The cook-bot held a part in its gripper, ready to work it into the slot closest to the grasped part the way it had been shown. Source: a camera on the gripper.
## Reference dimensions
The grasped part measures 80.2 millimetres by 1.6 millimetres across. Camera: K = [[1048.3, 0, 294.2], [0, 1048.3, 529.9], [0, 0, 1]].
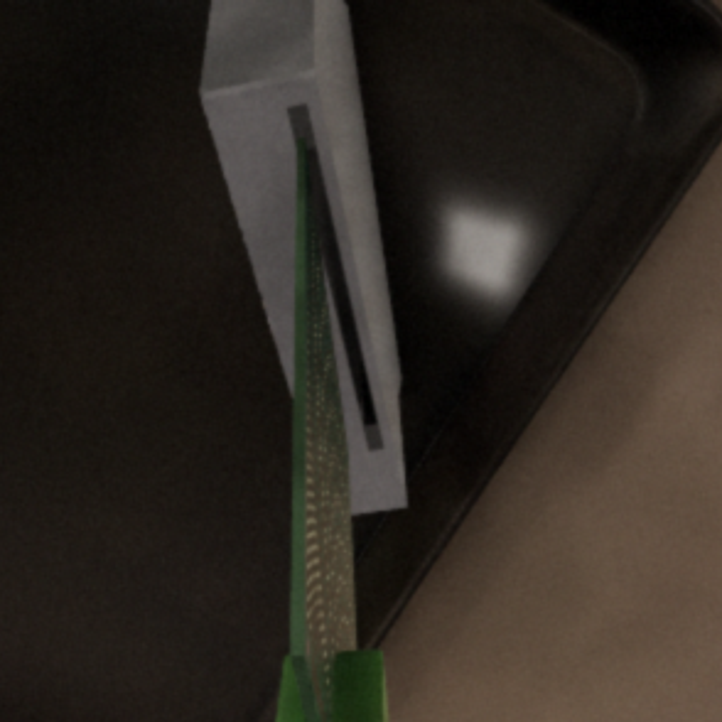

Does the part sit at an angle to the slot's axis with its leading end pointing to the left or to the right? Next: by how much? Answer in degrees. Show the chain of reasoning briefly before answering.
Leading end at x=326, y=314
50 mm back along its center line: x=329, y=475
If it were straight, that would be at x=329, y=487
The difference has a component of 1.0 px to the right
At about 5.47 px/mm, that's 1.0 / 5.47 = 0.2 mm
Its rear end leans asin(0.2 / 50) = 0° that way
Final answer: 0°
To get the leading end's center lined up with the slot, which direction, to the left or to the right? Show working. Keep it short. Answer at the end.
Leading end at x=326, y=314, slot at x=342, y=304
Gap along the axis ≈ 22.1 mm
Pushed straight in, it lands at x=324, y=253
Its miss has a component of 16.5 px to the left
Scale that way ≈ 4.29 px/mm
Offset = 16.5 / 4.29 = 3.8 mm
Final answer: Right
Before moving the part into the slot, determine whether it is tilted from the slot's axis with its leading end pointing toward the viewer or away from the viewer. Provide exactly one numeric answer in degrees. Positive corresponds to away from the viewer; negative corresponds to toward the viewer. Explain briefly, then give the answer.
Leading end at x=326, y=314
50 mm back along its center line: x=329, y=475
If it were straight, that would be at x=329, y=487
The difference has a component of 11.9 px toward the viewer
At about 3.7 px/mm, that's 11.9 / 3.7 = 3.2 mm
Its rear end leans asin(3.2 / 50) = 4° that way, so its leading end points away from the viewer
Final answer: 4
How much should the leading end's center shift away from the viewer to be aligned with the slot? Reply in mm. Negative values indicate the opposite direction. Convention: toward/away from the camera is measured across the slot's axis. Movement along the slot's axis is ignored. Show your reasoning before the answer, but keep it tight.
Leading end at x=326, y=314, slot at x=342, y=304
Gap along the axis ≈ 22.1 mm
Pushed straight in, it lands at x=324, y=253
Its miss has a component of 51.2 px toward the viewer
Scale that way ≈ 3.53 px/mm
Offset = 51.2 / 3.53 = 14.5 mm
Final answer: 14.5
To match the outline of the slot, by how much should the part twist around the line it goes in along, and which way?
Anticlockwise, 5°.
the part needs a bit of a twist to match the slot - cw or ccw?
ccw
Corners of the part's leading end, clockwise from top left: x=296, y=137, x=305, y=136, x=348, y=452, x=342, y=452
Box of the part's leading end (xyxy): [296, 136, 348, 452]
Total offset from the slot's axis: 15.0 mm
